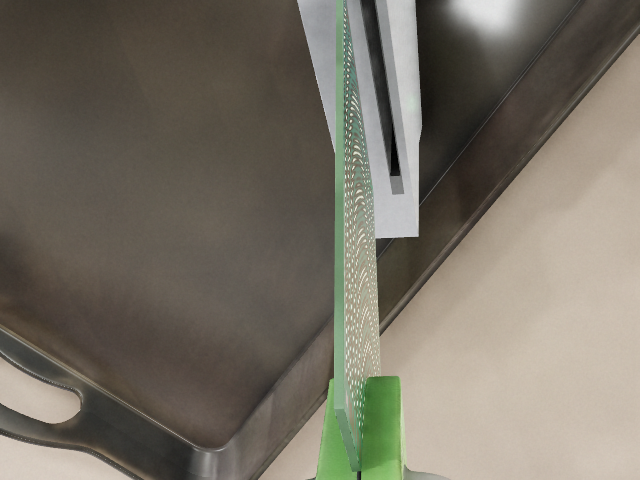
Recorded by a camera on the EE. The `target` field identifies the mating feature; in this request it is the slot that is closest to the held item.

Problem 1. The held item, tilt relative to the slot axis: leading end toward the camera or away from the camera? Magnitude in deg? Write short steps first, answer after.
If it were straight, the held item would be seen about 44° from end-on
It's seen about 39° from end-on
Its rear end leans 44 - 39 = 5° toward the camera, so its leading end points away from the camera
=> 5° away
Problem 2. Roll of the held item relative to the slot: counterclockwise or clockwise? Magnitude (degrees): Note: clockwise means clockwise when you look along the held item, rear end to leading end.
2° clockwise
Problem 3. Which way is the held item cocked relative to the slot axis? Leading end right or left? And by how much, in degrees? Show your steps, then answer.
Leading end at (357, 97)
50 mm back along its center line: (360, 226)
If it were straight, that would be at (347, 236)
The difference has a component of 12.4 px right
At about 4.0 px/mm, that's 12.4 / 4.0 = 3.1 mm
Its rear end leans asin(3.1 / 50) = 4° that way, so its leading end points left
=> 4° left
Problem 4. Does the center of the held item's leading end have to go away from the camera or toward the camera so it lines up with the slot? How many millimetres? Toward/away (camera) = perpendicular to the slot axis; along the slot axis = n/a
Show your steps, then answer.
Leading end at (357, 97), slot at (381, 85)
Gap along the axis ≈ 5.0 mm
Pushed straight in, it lands at (358, 85)
Its miss has a component of 1.0 px away from the camera
Scale that way ≈ 2.55 px/mm
Offset = 1.0 / 2.55 = 0.4 mm
=> 0.4 mm toward
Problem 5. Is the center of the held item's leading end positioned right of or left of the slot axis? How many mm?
6.7 mm left
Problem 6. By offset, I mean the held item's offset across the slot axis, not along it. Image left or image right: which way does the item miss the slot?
Image left
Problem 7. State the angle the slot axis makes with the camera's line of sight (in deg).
43
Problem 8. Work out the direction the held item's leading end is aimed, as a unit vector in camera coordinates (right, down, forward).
[0.02, -0.76, 0.64]
